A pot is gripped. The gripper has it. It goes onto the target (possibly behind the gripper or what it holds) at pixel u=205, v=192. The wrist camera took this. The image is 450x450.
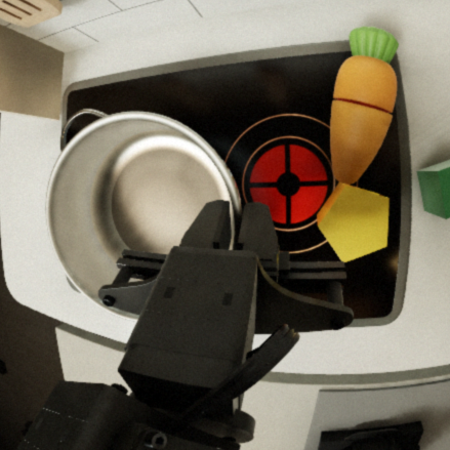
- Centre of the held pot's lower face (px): [163, 209]
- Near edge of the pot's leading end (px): [231, 193]
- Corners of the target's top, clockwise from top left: [67, 91], [386, 47], [391, 317], [70, 284]
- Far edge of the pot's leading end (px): [104, 221]
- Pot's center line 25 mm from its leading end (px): [148, 215]
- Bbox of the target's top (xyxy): [67, 47, 391, 317]
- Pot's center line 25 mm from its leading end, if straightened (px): [144, 213]
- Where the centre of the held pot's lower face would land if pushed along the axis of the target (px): [169, 207]
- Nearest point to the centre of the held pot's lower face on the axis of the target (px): [200, 193]
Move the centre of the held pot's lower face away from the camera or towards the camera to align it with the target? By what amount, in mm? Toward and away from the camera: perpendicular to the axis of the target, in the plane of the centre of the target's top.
29.5 mm towards
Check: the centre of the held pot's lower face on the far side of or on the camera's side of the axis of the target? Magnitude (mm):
29.5 mm to the far side
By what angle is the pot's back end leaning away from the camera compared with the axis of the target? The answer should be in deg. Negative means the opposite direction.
-6
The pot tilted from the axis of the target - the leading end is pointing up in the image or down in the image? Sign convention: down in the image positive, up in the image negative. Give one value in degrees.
-4
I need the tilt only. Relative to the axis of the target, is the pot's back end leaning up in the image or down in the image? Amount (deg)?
4° down
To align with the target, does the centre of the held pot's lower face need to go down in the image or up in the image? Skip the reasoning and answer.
Up
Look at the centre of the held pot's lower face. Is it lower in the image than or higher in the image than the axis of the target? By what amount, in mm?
5.0 mm lower
